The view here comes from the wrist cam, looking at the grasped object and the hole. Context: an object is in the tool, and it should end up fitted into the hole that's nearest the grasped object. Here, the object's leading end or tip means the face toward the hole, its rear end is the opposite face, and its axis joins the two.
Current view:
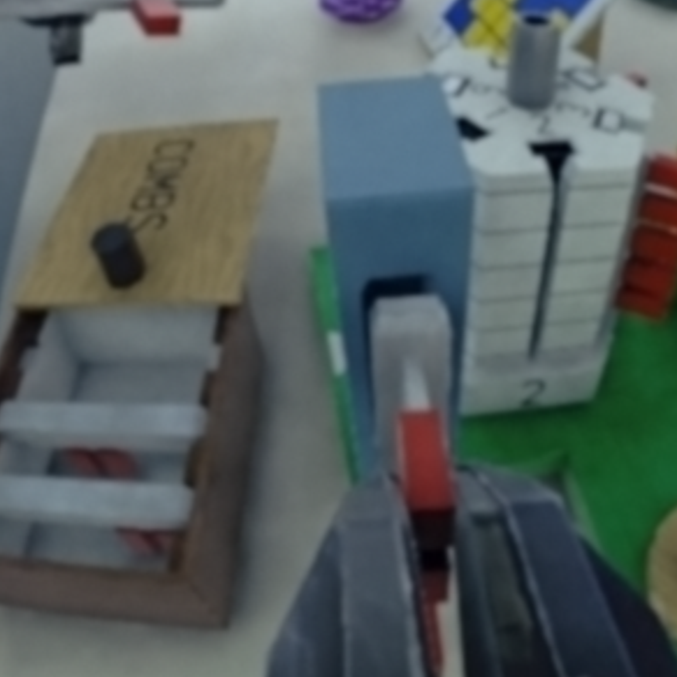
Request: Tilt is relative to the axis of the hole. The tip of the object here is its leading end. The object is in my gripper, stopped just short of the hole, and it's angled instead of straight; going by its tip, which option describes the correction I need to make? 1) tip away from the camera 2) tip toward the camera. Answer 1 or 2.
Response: 2
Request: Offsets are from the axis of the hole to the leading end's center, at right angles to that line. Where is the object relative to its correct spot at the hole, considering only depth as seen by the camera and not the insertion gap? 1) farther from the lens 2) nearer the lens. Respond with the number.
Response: 1
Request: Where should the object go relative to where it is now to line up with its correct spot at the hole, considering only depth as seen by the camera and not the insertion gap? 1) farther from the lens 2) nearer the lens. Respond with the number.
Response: 2
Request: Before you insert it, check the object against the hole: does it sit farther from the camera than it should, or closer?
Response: Farther
